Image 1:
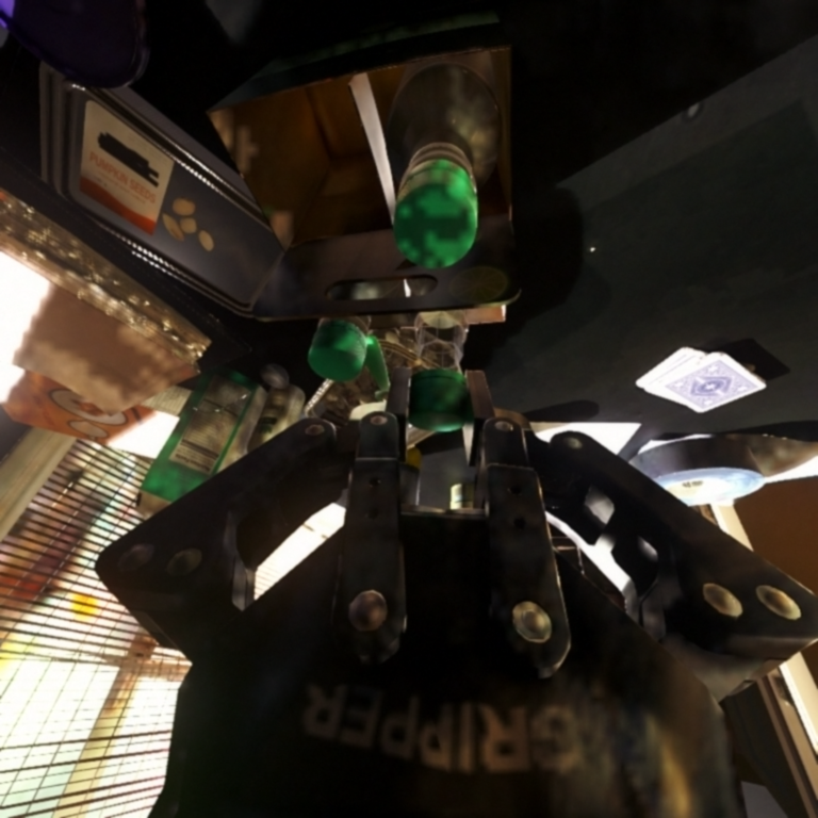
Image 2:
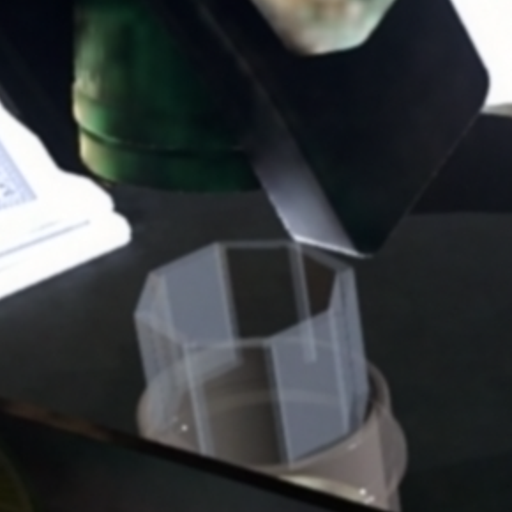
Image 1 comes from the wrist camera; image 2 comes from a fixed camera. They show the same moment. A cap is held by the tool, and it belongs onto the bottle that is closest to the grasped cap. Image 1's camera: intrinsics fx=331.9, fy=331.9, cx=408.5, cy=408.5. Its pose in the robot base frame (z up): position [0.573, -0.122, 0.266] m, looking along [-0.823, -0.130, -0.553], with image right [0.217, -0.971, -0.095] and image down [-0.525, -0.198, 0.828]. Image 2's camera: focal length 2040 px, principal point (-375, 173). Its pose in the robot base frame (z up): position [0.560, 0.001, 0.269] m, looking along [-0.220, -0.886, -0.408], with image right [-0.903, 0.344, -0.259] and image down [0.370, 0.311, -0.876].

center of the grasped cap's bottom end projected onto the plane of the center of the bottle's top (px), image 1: (439, 356)
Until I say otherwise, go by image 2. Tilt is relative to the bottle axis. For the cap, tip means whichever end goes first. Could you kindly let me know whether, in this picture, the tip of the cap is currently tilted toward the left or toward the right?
The tip is tilted toward the left.
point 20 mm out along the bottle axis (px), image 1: (436, 392)
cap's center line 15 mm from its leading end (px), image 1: (437, 416)
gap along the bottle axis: 15 mm
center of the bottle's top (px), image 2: (244, 292)
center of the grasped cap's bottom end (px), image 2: (219, 151)
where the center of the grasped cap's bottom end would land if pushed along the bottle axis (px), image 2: (241, 291)
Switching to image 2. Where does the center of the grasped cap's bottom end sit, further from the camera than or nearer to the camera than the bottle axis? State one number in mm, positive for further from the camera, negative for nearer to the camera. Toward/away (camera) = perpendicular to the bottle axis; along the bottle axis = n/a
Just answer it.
0
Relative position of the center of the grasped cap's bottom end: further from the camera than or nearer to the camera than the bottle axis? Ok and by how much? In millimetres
0 mm
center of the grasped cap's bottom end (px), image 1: (438, 383)
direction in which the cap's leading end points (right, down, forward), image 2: [0.11, 0.95, 0.29]
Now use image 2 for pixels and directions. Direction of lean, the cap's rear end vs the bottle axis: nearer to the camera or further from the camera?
further
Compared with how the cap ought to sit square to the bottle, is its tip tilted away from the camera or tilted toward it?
Toward it
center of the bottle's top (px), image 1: (439, 356)
